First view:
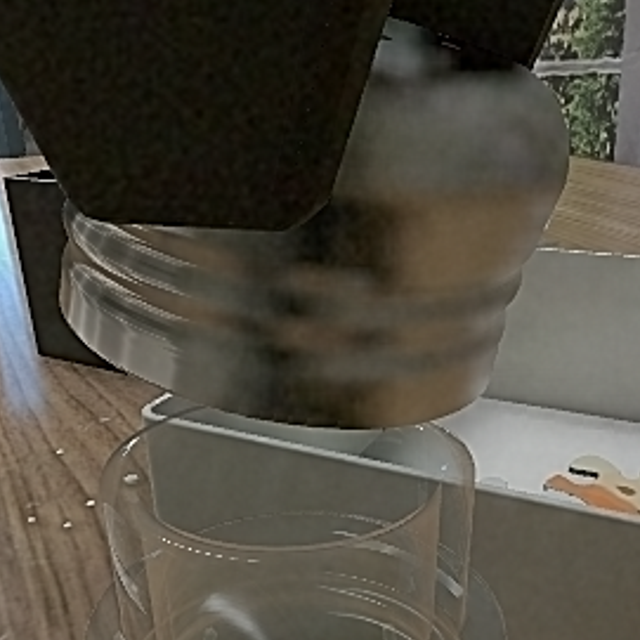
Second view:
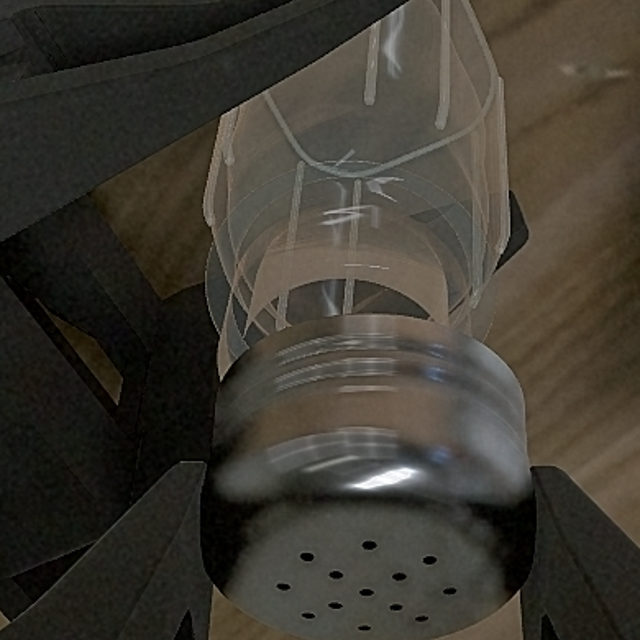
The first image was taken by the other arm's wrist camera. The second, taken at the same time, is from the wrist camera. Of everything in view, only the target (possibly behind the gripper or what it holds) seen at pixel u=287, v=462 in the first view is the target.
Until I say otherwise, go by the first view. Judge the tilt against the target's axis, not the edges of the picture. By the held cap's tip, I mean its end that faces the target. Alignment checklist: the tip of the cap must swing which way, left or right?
right

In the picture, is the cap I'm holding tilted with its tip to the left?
Yes

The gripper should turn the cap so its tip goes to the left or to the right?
So the tip goes to the right.

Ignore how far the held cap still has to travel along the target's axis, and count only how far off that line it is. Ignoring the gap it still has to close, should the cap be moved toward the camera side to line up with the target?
Yes

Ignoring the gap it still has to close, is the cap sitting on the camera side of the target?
No

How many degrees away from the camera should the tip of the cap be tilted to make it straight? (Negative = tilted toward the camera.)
-5°

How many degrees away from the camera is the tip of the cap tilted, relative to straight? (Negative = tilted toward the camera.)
5°

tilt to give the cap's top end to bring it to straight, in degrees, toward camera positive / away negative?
-5°
